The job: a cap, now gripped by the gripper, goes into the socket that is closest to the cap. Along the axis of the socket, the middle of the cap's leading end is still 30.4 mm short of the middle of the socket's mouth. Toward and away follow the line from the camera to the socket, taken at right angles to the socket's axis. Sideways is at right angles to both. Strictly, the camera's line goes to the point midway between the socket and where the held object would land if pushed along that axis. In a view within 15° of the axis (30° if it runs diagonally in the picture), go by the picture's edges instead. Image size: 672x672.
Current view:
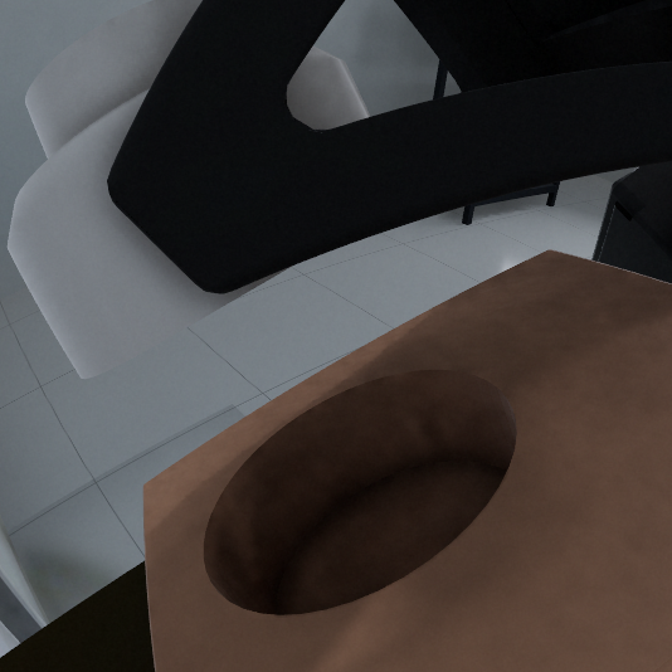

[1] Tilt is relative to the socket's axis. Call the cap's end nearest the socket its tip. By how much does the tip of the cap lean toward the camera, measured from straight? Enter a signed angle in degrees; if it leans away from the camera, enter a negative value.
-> 3°
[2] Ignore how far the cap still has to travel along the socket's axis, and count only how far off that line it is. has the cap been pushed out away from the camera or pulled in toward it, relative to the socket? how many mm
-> pushed out away from the camera, 8.1 mm
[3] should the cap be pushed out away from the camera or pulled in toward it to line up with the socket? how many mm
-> pulled in toward the camera, 8.1 mm
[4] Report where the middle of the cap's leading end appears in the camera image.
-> (235, 270)
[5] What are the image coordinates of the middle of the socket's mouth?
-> (348, 471)
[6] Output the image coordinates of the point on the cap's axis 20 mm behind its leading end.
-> (167, 135)
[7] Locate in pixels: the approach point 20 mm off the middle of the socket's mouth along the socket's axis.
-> (281, 352)
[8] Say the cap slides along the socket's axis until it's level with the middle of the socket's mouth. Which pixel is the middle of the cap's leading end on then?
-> (332, 446)
